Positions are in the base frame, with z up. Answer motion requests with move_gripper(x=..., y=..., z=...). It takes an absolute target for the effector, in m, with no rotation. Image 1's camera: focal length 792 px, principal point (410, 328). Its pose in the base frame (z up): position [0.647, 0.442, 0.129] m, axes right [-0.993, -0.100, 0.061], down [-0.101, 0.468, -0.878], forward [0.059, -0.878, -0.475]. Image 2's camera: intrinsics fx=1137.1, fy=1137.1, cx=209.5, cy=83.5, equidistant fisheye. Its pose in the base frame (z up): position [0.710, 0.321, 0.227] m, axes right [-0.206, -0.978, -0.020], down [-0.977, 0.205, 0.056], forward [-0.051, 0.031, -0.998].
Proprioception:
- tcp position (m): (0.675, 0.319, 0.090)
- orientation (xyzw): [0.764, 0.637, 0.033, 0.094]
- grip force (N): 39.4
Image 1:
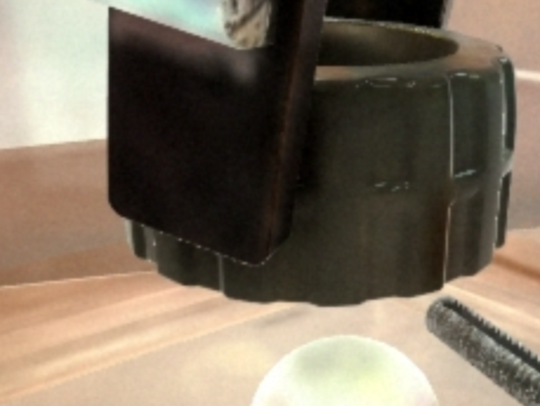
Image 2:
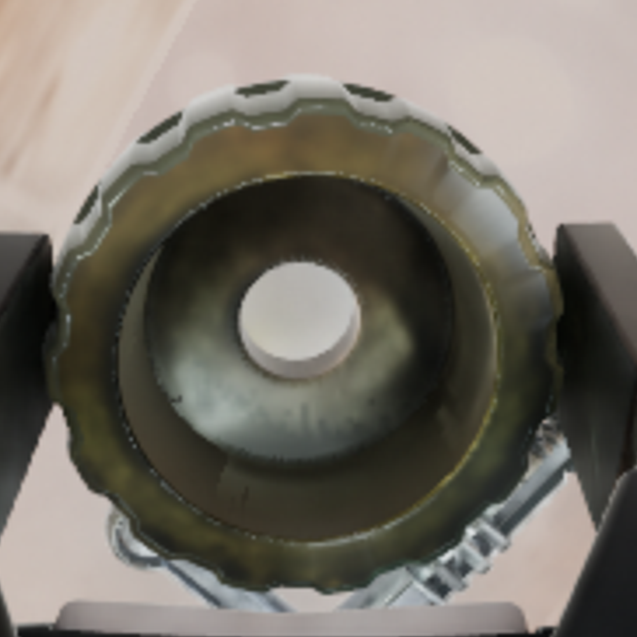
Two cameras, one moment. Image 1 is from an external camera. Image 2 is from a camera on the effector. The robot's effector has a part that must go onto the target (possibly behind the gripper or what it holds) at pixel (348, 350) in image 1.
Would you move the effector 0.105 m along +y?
move_gripper(x=0.675, y=0.424, z=0.090)
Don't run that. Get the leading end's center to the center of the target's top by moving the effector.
move_gripper(x=0.670, y=0.319, z=0.067)
